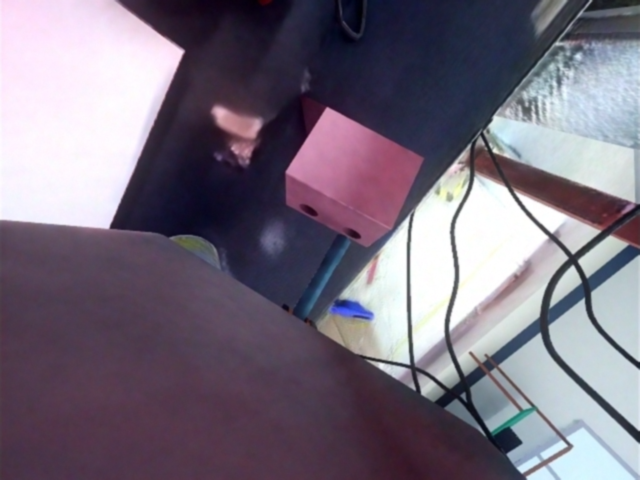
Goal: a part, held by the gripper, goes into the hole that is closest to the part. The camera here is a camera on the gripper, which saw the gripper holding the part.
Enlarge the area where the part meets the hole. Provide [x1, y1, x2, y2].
[290, 200, 390, 300]
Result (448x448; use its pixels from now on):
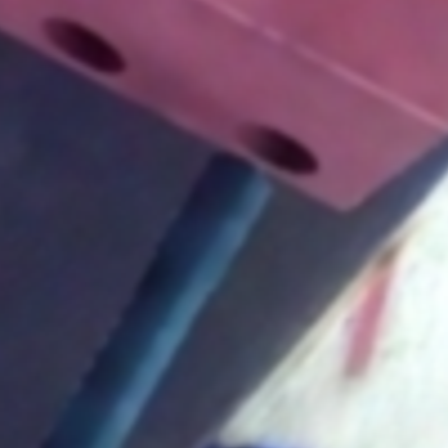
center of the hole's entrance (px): (274, 148)
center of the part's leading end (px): (243, 168)
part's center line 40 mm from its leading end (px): (117, 382)
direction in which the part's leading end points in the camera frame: [0.50, -0.79, 0.35]
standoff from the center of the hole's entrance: 5 mm
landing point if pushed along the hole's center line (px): (258, 140)

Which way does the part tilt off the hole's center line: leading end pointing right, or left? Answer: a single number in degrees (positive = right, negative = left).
3

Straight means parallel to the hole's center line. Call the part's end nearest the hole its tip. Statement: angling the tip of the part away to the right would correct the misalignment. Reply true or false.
false

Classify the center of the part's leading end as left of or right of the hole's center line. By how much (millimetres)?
left, 3 mm

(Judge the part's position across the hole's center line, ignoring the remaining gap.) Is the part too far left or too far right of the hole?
left
